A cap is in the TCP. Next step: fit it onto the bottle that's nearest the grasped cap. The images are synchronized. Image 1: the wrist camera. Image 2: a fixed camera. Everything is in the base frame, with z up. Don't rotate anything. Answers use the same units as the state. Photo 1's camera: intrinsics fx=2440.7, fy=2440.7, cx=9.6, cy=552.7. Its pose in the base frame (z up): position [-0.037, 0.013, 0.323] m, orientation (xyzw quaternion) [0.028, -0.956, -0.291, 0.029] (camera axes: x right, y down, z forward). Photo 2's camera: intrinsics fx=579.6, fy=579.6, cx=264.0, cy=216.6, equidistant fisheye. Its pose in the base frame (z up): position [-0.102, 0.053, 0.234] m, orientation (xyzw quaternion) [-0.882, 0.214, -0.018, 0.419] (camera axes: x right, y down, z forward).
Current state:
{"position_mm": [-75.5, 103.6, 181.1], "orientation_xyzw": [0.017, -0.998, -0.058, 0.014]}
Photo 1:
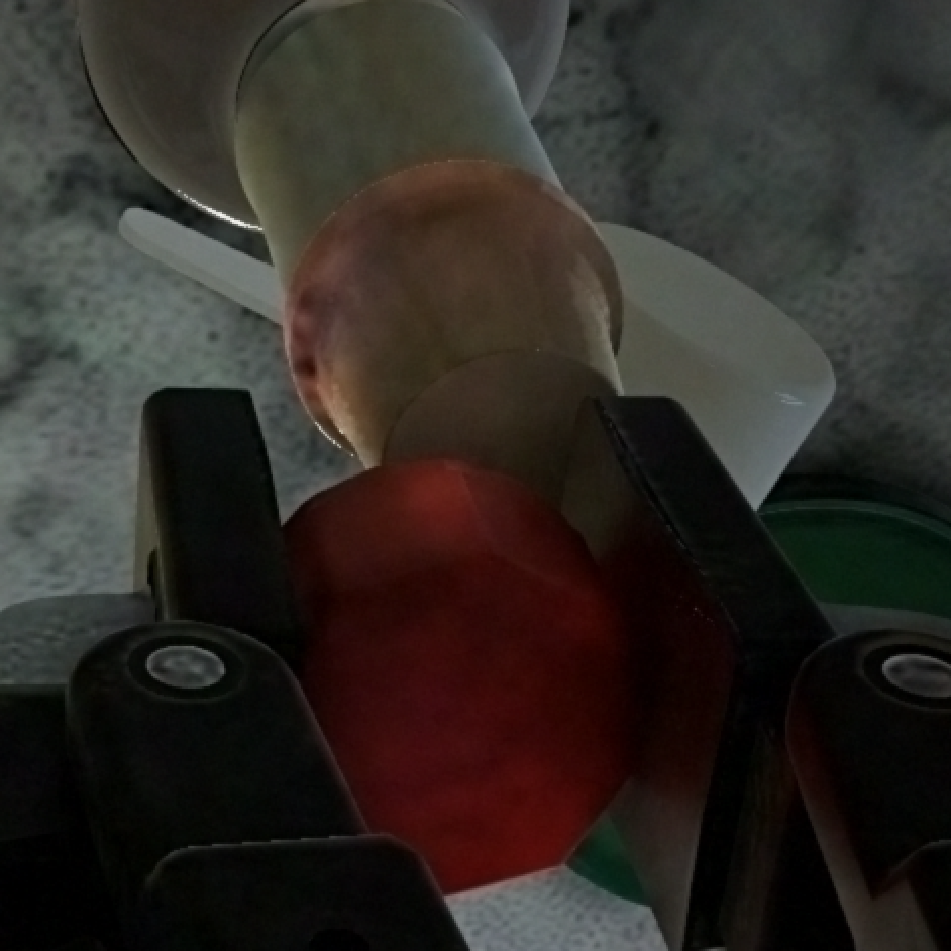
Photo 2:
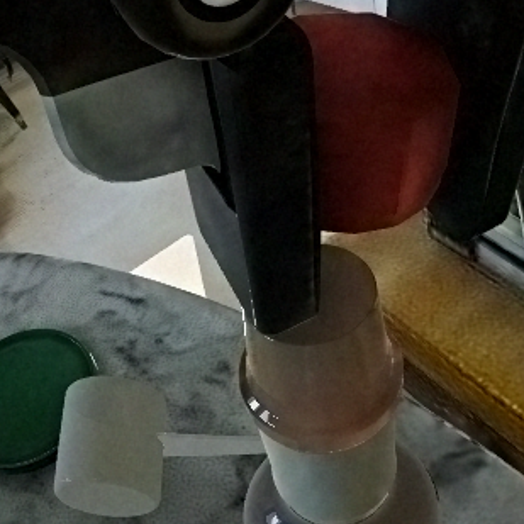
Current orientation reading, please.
[0.017, -0.998, -0.058, 0.014]

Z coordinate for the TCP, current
181.1

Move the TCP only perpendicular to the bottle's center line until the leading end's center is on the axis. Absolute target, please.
[-84.2, 99.4, 181.1]
